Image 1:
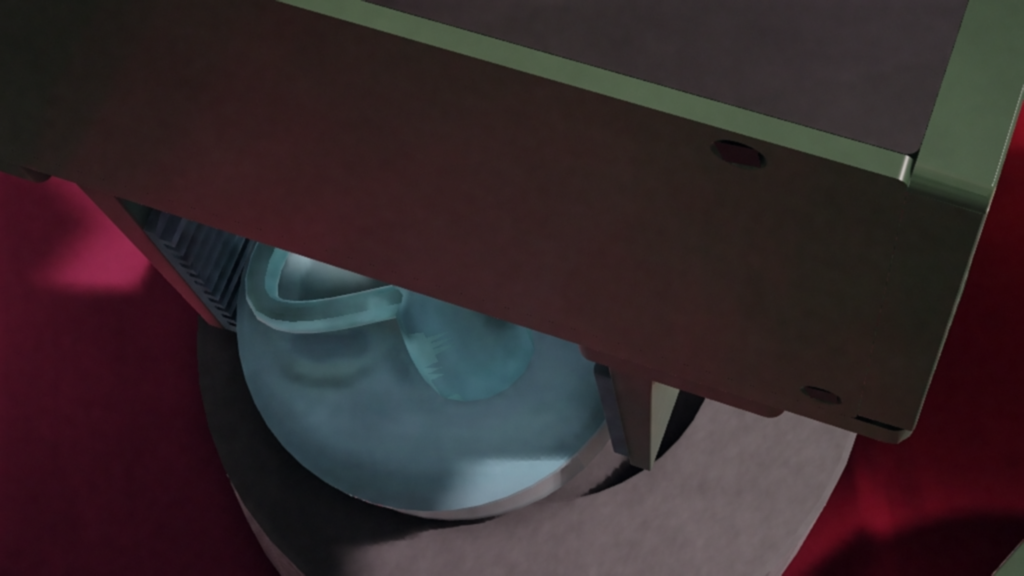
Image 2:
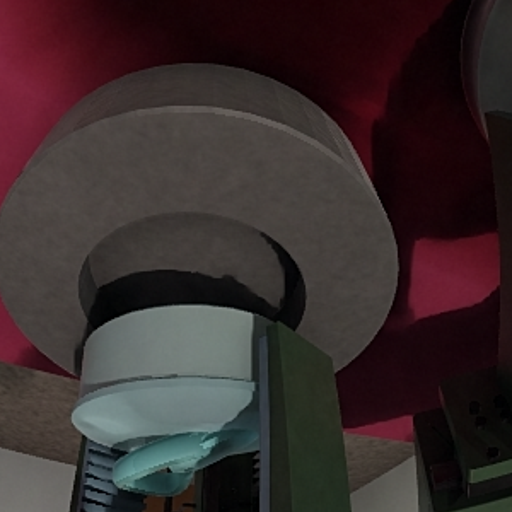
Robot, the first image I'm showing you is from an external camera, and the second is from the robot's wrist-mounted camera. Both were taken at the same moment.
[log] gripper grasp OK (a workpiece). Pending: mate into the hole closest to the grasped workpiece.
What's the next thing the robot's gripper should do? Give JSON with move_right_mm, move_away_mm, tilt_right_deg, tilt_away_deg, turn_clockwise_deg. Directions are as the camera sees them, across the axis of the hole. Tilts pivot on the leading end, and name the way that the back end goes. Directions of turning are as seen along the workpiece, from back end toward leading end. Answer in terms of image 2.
{"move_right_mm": -1.0, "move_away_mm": -14.1, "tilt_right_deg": -4, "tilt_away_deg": -11, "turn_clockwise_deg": 0}
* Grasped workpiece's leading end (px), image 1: (460, 337)
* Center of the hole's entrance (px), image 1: (533, 322)
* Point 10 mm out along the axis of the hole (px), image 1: (534, 301)
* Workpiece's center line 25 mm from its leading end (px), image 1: (433, 300)
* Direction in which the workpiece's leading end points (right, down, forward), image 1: [0.15, 0.26, 0.95]
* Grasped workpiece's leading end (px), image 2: (190, 357)
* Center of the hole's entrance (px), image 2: (190, 306)
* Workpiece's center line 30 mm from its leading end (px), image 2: (190, 455)
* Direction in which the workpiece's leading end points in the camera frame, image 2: [0.00, -0.87, 0.48]
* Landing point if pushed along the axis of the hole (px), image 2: (191, 337)
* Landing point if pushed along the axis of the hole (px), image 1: (461, 353)
